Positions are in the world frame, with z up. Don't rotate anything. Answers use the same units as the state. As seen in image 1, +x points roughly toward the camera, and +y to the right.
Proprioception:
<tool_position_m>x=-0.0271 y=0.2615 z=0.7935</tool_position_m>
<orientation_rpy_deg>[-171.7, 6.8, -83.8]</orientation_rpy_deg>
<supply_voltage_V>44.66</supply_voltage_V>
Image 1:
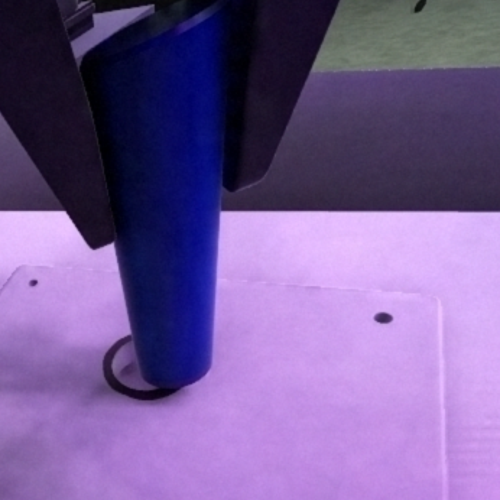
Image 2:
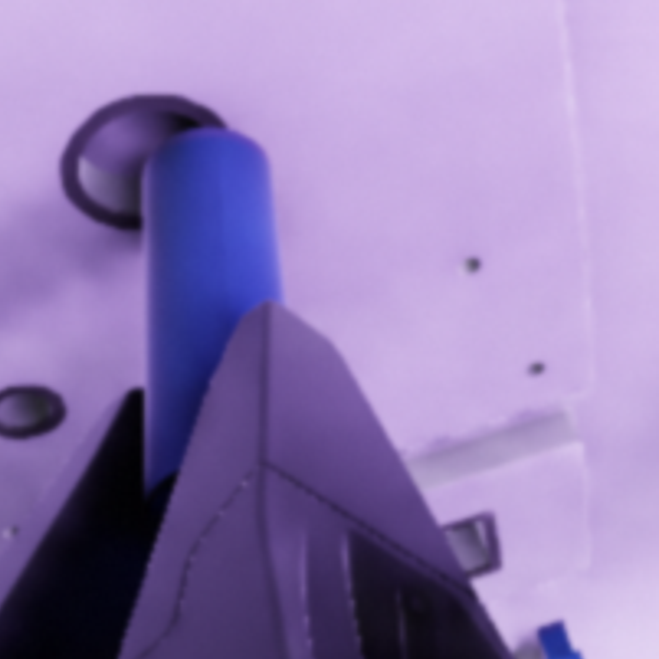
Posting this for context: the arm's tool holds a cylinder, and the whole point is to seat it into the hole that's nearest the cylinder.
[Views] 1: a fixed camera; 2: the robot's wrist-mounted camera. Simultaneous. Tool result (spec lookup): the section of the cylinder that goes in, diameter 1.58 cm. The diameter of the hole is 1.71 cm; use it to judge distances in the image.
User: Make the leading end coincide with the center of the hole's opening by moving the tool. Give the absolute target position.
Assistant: x=-0.0314 y=0.2560 z=0.7902
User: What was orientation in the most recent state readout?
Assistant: [-171.7, 6.8, -83.8]
